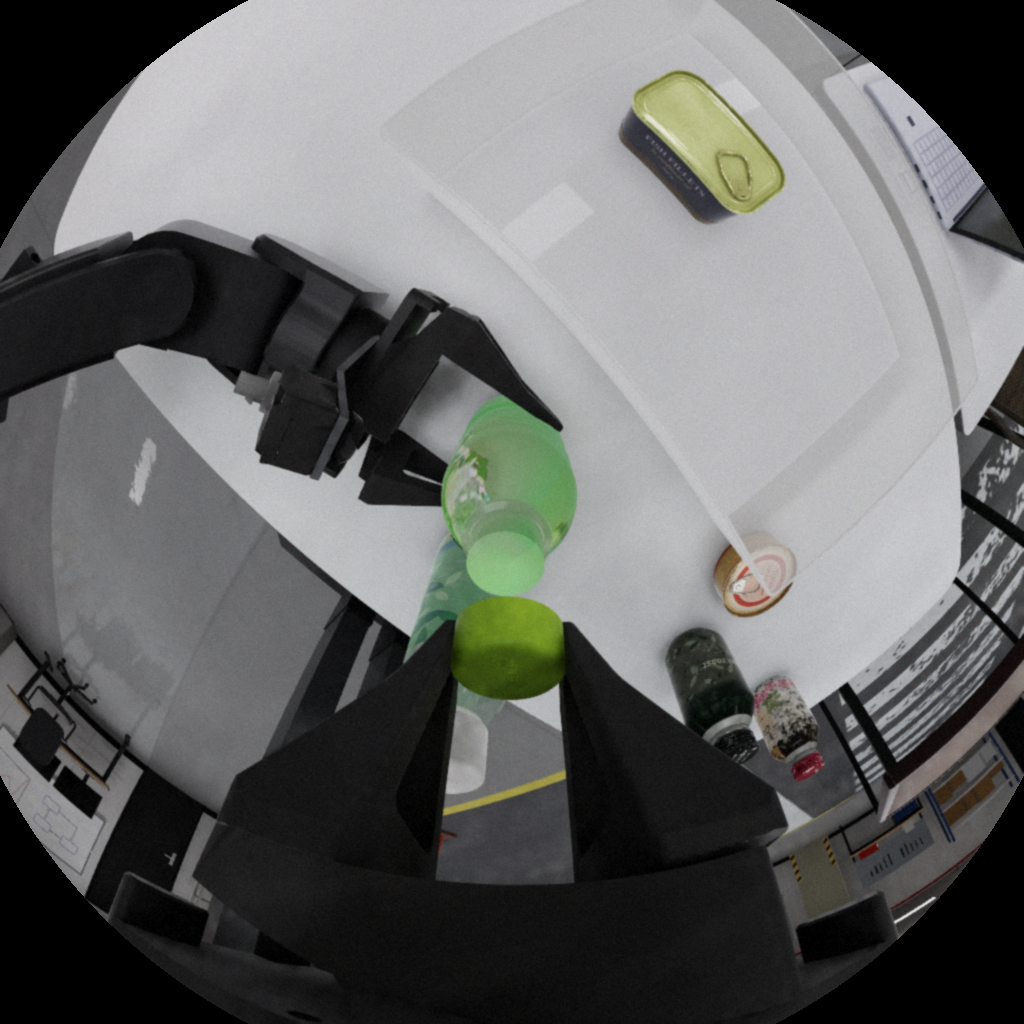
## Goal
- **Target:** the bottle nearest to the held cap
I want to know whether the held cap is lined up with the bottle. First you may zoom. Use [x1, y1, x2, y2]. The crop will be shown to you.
[410, 480, 660, 730]
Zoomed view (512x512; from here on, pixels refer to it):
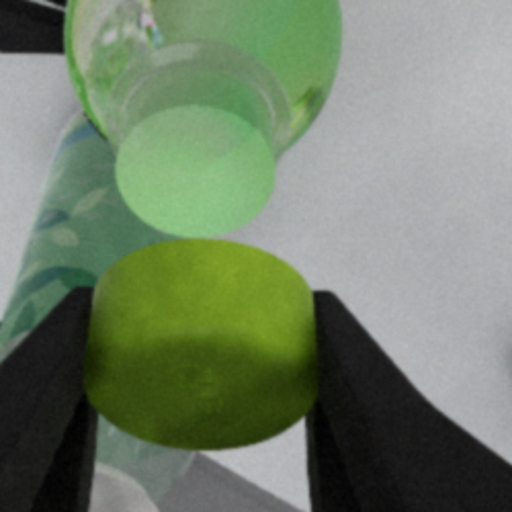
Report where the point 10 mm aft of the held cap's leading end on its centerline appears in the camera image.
x=201, y=375
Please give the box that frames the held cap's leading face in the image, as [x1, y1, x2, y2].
[91, 238, 315, 375]
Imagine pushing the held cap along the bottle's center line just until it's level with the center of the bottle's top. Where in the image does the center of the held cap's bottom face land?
x=206, y=197
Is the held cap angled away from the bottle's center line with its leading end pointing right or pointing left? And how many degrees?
Right, 1°
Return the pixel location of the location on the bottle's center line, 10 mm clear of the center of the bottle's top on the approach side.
x=193, y=212
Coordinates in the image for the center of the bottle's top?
x=195, y=175
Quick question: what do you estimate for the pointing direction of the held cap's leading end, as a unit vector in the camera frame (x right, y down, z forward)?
[0.03, -0.56, 0.83]
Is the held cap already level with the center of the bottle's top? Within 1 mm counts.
No
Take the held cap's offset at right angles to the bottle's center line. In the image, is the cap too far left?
No
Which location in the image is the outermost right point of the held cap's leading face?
x=314, y=317
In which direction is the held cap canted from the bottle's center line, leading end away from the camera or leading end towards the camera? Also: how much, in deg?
Towards, 8°
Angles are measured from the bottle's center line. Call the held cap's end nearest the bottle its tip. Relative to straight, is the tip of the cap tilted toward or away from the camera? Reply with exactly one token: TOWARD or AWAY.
TOWARD
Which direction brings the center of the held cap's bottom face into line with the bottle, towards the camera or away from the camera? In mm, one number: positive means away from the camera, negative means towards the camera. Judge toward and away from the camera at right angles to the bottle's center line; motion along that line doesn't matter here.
-4.3
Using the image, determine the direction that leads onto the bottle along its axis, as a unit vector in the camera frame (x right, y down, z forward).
[0.01, -0.45, 0.90]
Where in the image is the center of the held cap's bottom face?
x=203, y=314
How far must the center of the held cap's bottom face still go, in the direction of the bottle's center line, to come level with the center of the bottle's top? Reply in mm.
27.2 mm
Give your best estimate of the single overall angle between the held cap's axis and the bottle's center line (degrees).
8°
